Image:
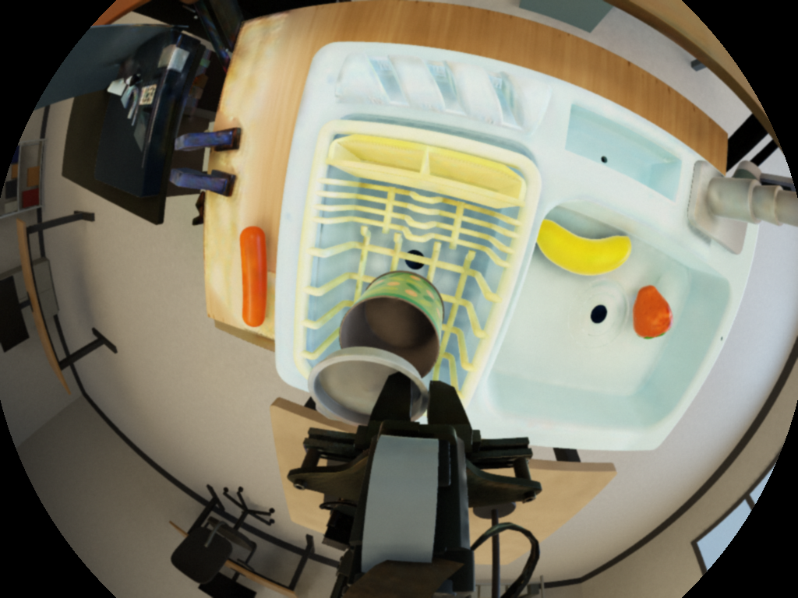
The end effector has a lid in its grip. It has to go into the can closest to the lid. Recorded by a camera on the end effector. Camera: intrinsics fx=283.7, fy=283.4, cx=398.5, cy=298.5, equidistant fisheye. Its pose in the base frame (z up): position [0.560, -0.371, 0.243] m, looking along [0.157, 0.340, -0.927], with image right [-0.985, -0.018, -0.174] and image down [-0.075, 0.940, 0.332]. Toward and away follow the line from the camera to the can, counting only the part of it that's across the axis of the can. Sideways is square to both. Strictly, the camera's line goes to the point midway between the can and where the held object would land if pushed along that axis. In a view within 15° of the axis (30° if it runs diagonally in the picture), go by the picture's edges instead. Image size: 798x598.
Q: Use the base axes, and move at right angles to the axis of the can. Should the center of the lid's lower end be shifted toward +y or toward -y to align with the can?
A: -y

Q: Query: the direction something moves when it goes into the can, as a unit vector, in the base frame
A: [0.00, 0.00, -1.00]

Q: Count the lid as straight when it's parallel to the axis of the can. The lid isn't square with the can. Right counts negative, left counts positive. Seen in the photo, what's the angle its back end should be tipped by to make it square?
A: 10°

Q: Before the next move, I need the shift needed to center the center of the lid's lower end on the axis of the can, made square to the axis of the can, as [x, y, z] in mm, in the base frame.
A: [-4.6, -11.8, 0.0]

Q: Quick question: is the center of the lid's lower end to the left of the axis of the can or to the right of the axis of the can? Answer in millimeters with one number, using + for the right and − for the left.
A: 0

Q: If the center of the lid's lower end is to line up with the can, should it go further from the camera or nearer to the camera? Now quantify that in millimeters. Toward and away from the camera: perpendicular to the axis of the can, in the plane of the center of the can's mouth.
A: Nearer, 13 mm

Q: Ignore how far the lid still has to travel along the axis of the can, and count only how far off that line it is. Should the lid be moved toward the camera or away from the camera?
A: toward the camera

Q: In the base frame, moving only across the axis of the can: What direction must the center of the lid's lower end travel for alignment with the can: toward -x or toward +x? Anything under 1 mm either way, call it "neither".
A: -x

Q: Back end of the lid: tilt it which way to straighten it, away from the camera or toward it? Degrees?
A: Toward the camera, 11°

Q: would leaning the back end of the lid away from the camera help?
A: no
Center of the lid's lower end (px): [369, 384]
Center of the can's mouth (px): [387, 344]
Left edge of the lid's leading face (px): [319, 368]
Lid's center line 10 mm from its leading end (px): [366, 398]
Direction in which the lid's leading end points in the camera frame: [0.08, -0.55, 0.83]
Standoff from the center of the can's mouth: 27 mm
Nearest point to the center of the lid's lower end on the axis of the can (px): [377, 367]
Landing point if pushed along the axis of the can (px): [380, 359]
